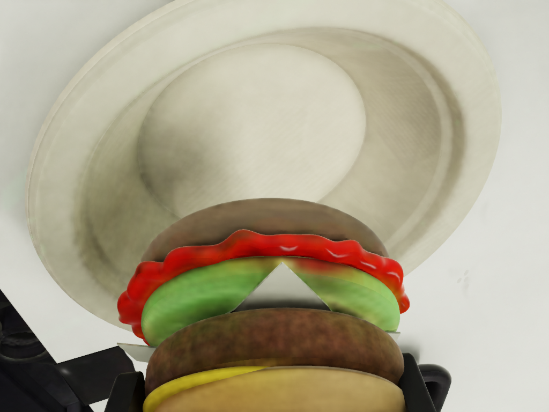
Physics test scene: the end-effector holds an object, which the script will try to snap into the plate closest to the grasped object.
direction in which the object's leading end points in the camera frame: [-0.04, -0.80, 0.60]
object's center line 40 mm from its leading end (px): (268, 396)

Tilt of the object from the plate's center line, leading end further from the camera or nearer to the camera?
nearer

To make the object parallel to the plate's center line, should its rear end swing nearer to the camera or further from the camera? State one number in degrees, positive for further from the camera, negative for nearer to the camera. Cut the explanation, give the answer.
-4
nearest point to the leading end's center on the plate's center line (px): (306, 255)

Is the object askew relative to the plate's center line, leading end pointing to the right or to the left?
right

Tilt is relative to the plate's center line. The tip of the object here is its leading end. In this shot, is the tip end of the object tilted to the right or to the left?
It's tilted to the right.
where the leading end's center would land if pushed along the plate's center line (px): (248, 216)
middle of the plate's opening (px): (287, 208)
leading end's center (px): (264, 264)
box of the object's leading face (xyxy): [147, 193, 379, 315]
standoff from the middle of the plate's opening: 21.2 mm
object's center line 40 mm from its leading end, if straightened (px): (303, 383)
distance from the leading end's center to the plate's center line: 13.7 mm
